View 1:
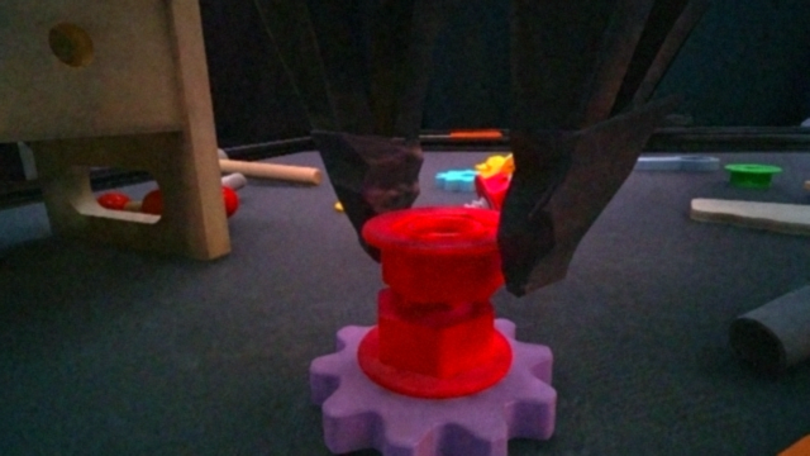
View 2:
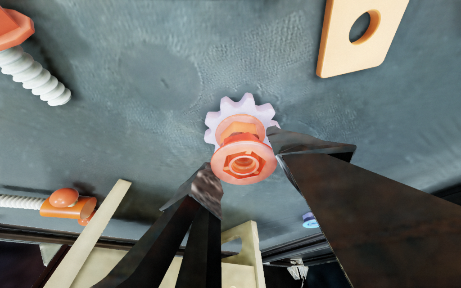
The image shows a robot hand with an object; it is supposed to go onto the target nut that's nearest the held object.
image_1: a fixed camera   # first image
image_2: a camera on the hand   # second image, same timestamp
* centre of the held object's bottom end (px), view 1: (444, 279)
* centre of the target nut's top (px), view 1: (434, 299)
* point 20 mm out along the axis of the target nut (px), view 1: (433, 210)
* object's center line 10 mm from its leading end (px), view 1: (444, 235)
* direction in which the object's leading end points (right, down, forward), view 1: [0.02, 0.97, 0.25]
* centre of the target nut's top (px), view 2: (241, 148)
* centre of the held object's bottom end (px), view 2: (242, 150)
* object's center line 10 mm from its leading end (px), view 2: (243, 162)
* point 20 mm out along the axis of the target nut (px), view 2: (244, 174)
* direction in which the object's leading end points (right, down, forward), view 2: [-0.01, -0.66, 0.75]
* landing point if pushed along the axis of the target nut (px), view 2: (241, 145)
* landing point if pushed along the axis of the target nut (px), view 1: (444, 298)
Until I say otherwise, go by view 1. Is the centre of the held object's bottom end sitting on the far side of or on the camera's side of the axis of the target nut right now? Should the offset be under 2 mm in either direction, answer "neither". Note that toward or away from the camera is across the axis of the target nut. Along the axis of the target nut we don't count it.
neither
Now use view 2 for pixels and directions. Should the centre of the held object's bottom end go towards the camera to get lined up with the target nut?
no
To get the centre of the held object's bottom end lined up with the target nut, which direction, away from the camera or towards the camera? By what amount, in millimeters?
away, 2.4 mm
